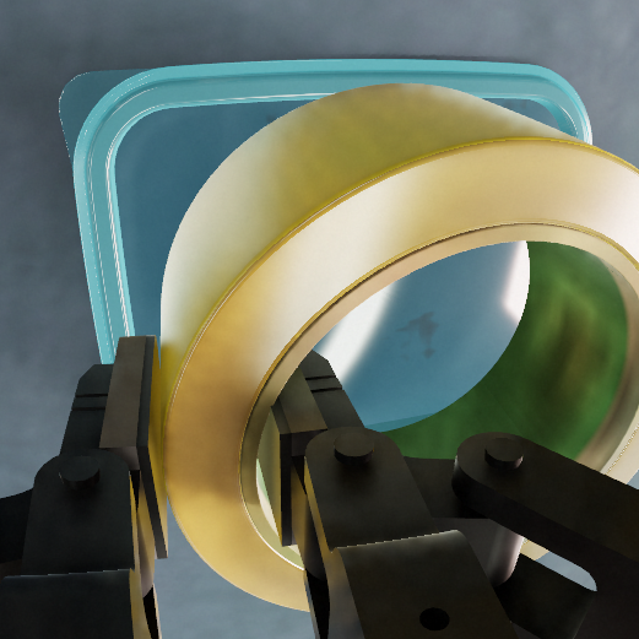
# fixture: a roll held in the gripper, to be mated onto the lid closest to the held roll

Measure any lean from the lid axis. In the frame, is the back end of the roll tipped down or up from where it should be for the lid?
down

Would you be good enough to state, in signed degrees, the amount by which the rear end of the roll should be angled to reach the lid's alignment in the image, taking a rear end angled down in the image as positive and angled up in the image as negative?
-6.6°

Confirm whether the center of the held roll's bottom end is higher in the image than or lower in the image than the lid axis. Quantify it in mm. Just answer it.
0 mm

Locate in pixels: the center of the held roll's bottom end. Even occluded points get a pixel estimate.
[389, 310]

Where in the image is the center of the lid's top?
[371, 286]

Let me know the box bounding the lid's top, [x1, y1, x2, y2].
[74, 78, 595, 487]

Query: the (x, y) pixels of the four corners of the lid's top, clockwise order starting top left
[74, 89], [595, 78], [556, 412], [138, 487]

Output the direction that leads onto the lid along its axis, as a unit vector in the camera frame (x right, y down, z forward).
[-0.22, -0.32, 0.92]

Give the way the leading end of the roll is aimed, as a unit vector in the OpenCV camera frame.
[-0.20, -0.43, 0.88]

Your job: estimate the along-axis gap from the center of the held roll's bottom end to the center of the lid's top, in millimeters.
17

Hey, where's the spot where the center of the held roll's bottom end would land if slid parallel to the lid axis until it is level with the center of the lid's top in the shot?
[366, 285]

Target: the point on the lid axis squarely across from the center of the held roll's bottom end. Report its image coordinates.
[394, 312]

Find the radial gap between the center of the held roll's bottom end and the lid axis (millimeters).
1
